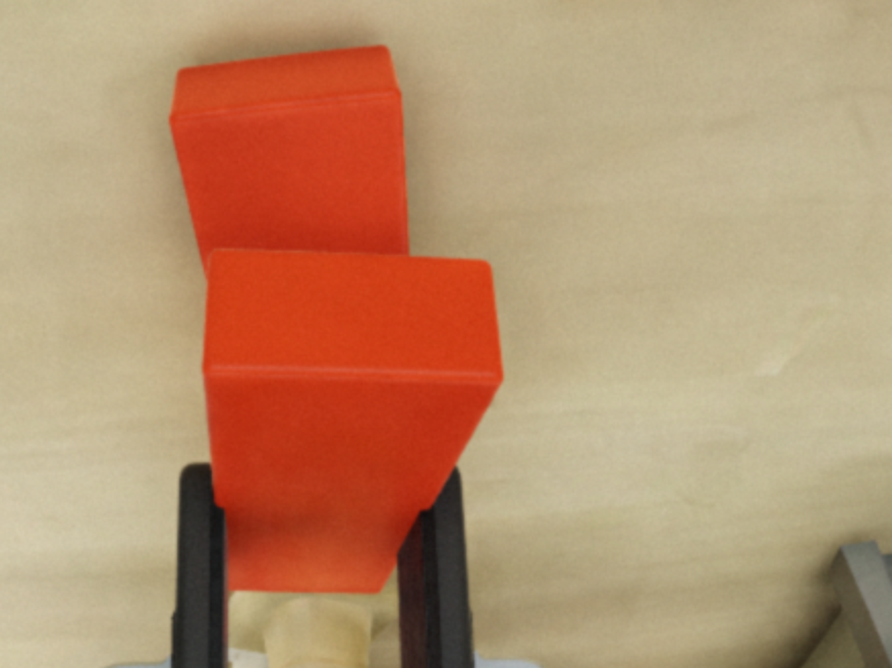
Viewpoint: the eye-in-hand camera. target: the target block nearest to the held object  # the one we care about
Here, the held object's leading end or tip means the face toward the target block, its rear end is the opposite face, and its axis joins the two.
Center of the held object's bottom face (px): (320, 424)
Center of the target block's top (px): (318, 356)
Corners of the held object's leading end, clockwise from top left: (208, 244), (493, 255), (379, 520), (225, 516)
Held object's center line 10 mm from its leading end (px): (321, 489)
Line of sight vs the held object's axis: 66.2°
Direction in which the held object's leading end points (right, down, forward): [0.02, -0.92, 0.40]
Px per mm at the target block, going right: 6.5
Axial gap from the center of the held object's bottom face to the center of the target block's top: 14 mm
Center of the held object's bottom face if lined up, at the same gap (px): (322, 422)

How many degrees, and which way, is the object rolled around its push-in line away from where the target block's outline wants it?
8.9° clockwise.

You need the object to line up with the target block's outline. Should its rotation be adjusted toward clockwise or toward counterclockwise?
It should be adjusted toward counterclockwise.

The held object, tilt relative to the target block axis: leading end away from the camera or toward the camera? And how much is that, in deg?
Toward, 17.2°

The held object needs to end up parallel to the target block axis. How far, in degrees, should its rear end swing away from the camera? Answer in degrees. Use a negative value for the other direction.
-17.2

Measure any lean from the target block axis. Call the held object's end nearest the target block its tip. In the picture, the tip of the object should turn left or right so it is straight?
left

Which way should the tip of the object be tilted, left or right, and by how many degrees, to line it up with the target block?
Left, 2.7 degrees
